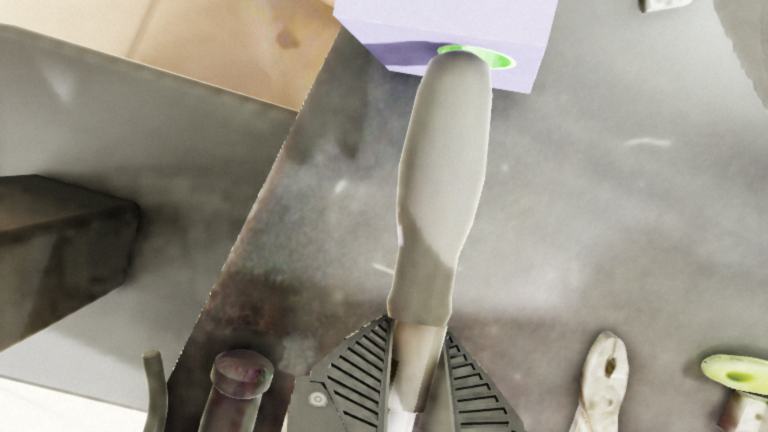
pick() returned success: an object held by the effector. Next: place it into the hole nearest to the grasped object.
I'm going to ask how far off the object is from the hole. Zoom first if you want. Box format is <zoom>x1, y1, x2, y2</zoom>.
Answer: <zoom>220, 0, 610, 390</zoom>
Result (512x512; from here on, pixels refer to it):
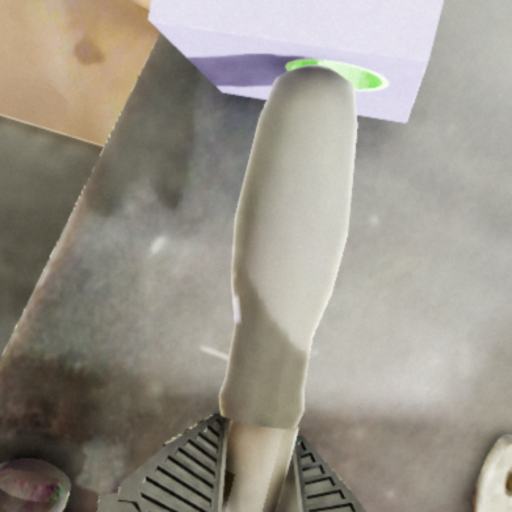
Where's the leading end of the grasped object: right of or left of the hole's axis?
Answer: Left
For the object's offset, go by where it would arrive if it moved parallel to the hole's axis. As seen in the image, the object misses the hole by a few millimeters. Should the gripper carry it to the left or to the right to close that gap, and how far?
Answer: To the right, 5.7 mm
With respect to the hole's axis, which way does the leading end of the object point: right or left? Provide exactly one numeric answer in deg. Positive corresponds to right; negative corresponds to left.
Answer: -1.4
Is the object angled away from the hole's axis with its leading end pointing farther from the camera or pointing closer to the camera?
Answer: Farther
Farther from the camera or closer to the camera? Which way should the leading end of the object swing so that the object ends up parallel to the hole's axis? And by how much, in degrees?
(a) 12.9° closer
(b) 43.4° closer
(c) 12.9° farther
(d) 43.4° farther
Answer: a
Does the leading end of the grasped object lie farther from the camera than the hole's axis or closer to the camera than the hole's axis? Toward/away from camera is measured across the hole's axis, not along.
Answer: Closer
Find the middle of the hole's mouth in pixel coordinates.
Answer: [336, 76]
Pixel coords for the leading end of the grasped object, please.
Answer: [317, 75]
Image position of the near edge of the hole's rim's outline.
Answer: [340, 64]
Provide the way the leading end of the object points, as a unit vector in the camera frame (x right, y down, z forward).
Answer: [0.21, -0.97, 0.10]
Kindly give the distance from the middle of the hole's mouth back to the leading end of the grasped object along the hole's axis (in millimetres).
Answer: 2.2 mm
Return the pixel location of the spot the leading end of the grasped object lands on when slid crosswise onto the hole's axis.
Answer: [334, 83]
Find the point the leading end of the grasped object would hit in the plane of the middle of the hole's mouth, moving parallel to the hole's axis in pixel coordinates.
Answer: [319, 67]
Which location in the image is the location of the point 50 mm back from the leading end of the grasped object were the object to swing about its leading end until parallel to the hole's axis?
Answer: [281, 234]
